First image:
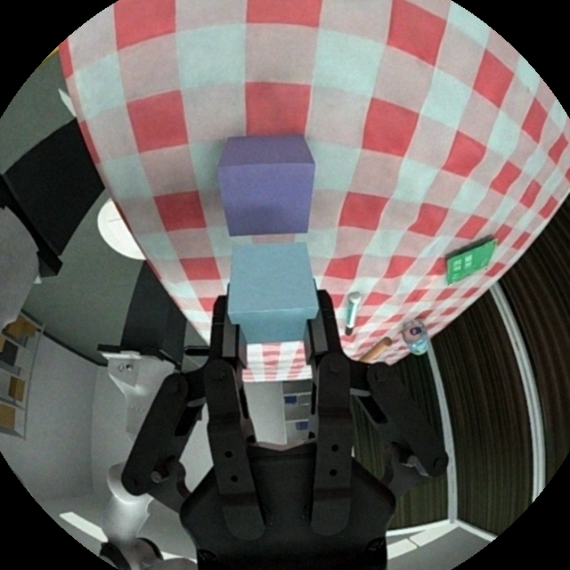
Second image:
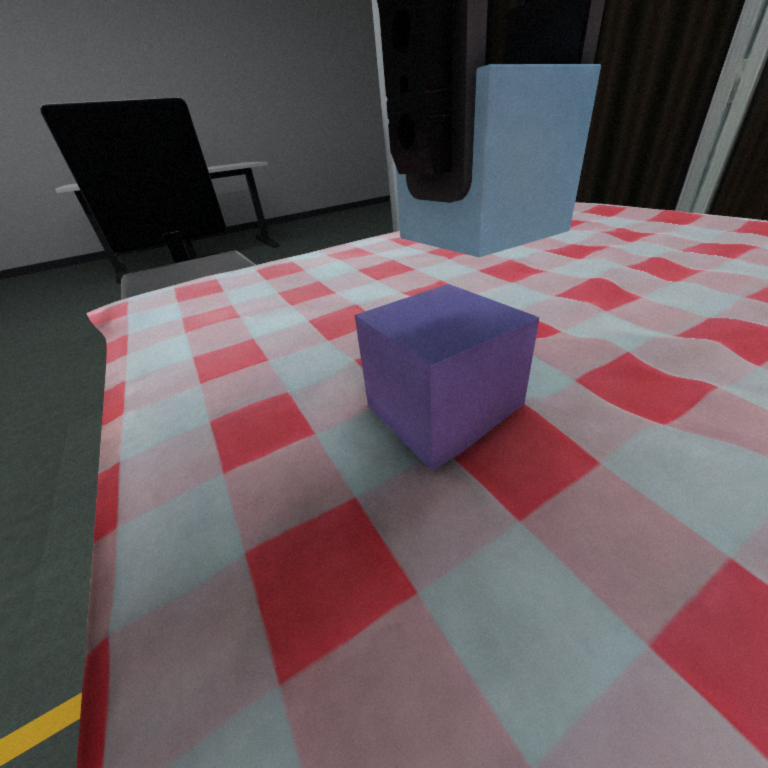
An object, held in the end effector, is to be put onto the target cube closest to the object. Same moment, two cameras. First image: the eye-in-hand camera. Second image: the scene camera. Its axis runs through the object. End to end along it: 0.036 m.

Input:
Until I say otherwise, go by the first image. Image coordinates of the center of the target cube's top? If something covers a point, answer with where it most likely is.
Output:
[267, 203]
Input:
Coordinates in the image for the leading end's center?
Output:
[270, 266]
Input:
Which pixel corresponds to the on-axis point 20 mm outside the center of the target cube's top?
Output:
[267, 226]
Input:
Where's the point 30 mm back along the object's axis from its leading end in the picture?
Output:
[273, 317]
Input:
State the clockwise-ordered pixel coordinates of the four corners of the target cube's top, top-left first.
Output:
[215, 167], [316, 163], [307, 234], [229, 237]
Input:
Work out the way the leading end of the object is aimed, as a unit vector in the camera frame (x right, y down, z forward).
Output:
[-0.08, -0.82, 0.56]
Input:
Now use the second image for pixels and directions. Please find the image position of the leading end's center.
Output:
[480, 235]
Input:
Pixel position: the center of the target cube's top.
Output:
[441, 315]
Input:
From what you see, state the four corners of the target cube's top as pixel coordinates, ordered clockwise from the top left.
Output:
[352, 314], [449, 282], [541, 316], [429, 365]
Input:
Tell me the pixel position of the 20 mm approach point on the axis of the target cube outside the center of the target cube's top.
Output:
[441, 263]
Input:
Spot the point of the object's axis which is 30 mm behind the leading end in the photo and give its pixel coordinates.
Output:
[487, 109]
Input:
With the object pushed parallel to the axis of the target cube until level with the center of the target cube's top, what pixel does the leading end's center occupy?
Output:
[474, 330]
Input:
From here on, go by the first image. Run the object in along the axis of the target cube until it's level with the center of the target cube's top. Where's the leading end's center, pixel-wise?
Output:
[268, 226]
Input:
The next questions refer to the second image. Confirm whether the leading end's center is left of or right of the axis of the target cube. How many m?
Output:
right, 0.0122 m
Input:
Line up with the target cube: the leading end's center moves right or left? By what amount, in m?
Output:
left, 0.0122 m
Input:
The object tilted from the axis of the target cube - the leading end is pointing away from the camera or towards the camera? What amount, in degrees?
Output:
towards, 1°
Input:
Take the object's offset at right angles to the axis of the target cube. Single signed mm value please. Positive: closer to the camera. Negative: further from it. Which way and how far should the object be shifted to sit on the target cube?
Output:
-12.7
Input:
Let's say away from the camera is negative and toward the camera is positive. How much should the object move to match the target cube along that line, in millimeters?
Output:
-12.7 mm
